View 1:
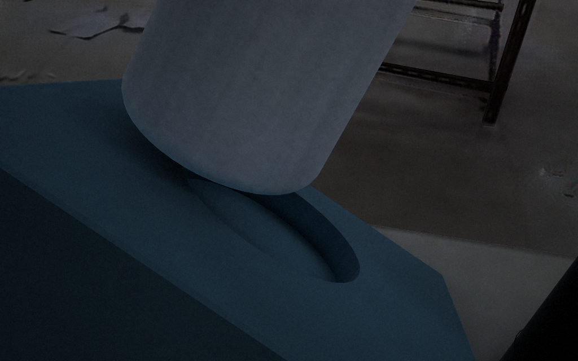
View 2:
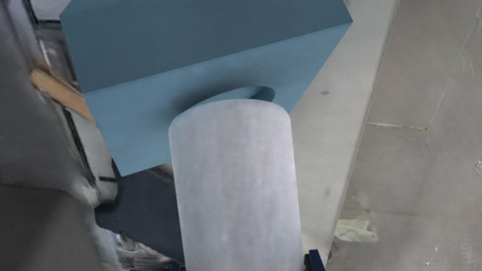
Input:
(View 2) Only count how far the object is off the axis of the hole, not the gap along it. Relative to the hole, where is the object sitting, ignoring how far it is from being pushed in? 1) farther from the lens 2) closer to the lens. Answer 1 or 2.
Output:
2

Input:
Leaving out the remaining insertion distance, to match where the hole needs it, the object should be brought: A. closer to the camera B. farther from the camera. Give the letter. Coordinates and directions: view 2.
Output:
B

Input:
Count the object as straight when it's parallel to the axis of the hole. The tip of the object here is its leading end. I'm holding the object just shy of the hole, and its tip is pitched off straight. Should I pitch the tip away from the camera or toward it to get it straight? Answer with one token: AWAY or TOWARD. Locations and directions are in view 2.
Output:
TOWARD

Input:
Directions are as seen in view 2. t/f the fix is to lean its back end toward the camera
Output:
false

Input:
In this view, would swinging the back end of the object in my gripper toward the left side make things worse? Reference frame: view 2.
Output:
Yes

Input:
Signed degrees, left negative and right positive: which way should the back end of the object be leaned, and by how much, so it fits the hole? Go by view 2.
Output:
+13.2°

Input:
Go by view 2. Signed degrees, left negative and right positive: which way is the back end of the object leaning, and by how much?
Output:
-13.2°
